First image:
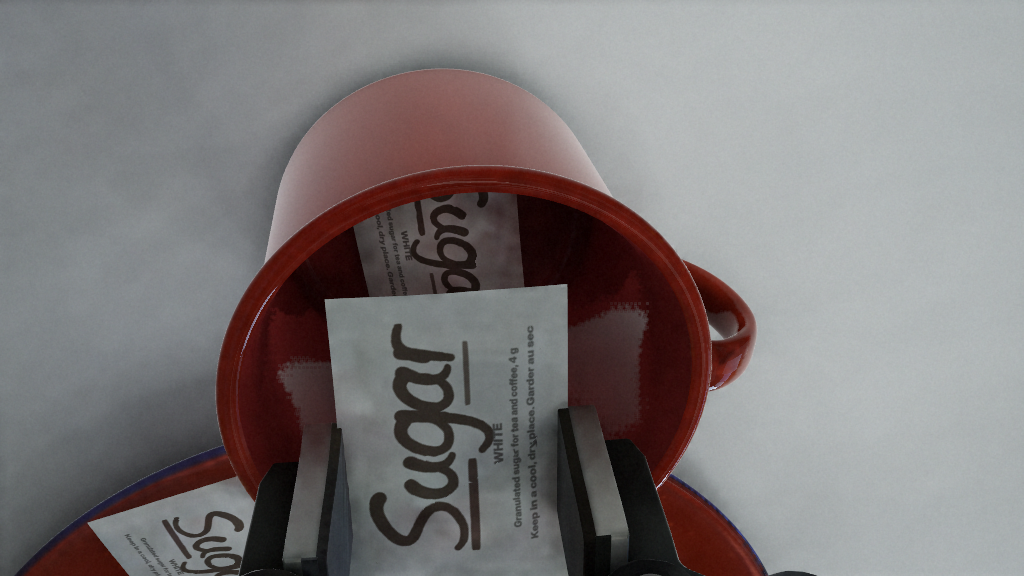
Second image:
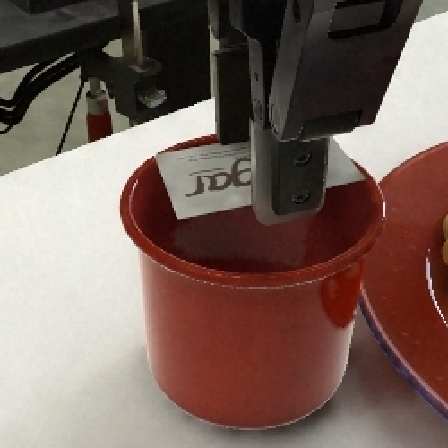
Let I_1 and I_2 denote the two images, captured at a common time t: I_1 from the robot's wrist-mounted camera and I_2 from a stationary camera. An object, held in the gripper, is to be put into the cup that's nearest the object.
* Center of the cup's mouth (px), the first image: [473, 404]
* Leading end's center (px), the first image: [458, 436]
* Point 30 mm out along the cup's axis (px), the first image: [496, 516]
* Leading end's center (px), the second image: [248, 171]
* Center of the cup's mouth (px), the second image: [252, 195]
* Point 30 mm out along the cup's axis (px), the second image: [254, 117]
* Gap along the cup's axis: 12.6 mm
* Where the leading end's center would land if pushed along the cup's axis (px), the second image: [247, 202]
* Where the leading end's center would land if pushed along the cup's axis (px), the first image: [451, 393]

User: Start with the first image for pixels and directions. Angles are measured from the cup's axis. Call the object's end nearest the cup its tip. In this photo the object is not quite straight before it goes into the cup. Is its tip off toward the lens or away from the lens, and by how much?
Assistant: Away from the lens, 4°

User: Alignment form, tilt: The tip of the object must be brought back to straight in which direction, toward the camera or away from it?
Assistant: The tip must be brought back 4° toward the camera.

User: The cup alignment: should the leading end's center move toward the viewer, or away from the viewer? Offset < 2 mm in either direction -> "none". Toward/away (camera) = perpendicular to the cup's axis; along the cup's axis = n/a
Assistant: Away

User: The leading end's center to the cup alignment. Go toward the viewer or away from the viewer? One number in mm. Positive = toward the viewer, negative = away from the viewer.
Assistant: -3.3

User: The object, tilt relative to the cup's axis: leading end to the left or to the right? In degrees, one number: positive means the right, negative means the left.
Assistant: -1

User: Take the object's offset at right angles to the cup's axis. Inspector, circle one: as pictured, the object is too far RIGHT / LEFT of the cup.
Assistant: Left

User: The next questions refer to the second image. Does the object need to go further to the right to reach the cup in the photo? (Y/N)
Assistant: Y

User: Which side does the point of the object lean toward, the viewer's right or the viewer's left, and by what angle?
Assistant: The viewer's right, 4°

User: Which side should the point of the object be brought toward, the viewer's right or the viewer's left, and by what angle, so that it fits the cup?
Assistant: The viewer's left, 4°

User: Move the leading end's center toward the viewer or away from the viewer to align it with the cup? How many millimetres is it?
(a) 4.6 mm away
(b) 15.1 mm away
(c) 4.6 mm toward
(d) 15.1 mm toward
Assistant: a
